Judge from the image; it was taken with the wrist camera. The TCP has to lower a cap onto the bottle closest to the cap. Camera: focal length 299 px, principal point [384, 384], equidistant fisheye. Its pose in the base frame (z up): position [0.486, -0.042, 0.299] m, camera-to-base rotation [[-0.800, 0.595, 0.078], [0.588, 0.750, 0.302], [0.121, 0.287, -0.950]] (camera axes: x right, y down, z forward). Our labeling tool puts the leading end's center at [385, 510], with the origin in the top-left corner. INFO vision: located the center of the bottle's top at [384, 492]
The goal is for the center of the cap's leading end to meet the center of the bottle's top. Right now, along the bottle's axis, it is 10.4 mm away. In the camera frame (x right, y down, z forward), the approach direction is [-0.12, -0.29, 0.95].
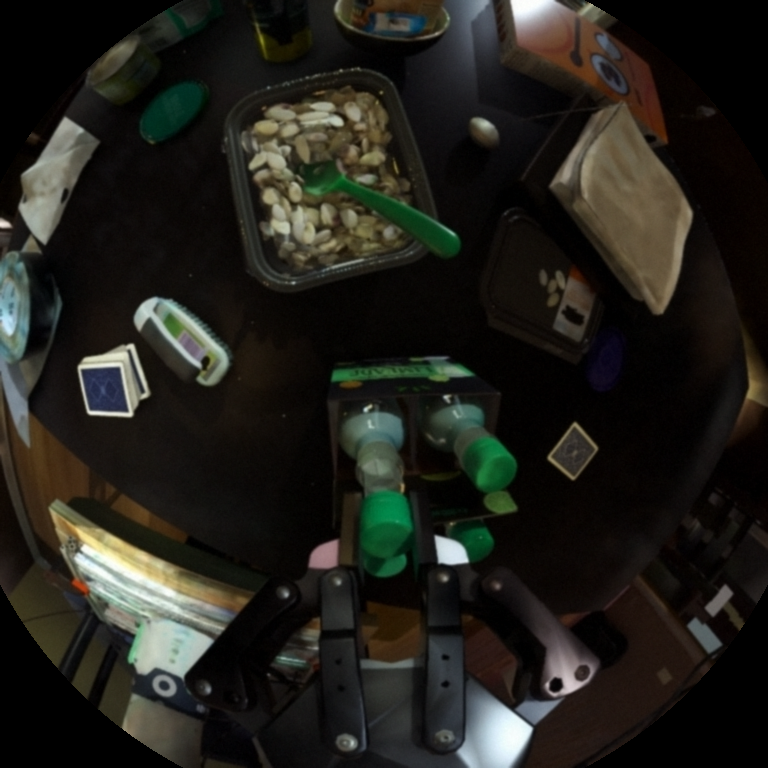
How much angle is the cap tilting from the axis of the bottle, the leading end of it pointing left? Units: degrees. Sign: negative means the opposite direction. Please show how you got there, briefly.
Leading end at [385, 510]
10 mm back along its center line: [386, 525]
If it were straight, that would be at [388, 525]
The difference has a component of 2.0 px left
At about 2.3 px/mm, that's 2.0 / 2.3 = 0.9 mm
Its back end leans asin(0.9 / 10) = 5° that way, so its leading end points right
=> -5
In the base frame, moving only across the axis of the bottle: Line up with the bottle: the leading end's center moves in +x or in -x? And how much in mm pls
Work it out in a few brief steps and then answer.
Move right ≈ 1.4 mm, along [-0.89, 0.46, 0.00]
Move away from the camera ≈ -2.9 mm, along [0.46, 0.89, 0.00]
x: 1.4 × -0.89 + -2.9 × 0.46 = -2.6 mm
=> 2.6 mm -x
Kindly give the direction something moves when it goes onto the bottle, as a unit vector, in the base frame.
[0.00, 0.00, -1.00]
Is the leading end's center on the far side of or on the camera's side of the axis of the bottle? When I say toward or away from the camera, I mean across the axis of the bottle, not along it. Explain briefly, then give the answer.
Leading end at [385, 510], bottle at [384, 492]
Gap along the axis ≈ 10.4 mm
Pushed straight on, it lands at [382, 497]
Its miss has a component of 4.5 px away from the camera
Scale that way ≈ 1.57 px/mm
Offset = 4.5 / 1.57 = 2.9 mm
=> Far side
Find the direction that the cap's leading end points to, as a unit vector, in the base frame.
[-0.08, 0.04, -1.00]
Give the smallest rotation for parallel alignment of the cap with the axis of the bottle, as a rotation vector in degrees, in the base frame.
[-2, -4, 0]
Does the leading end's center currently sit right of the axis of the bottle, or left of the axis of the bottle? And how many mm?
1.4 mm left
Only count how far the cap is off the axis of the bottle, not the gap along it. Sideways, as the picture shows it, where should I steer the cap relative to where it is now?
Further right
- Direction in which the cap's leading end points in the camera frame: [-0.04, -0.30, 0.95]
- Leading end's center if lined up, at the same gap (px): [387, 505]
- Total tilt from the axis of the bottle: 5°
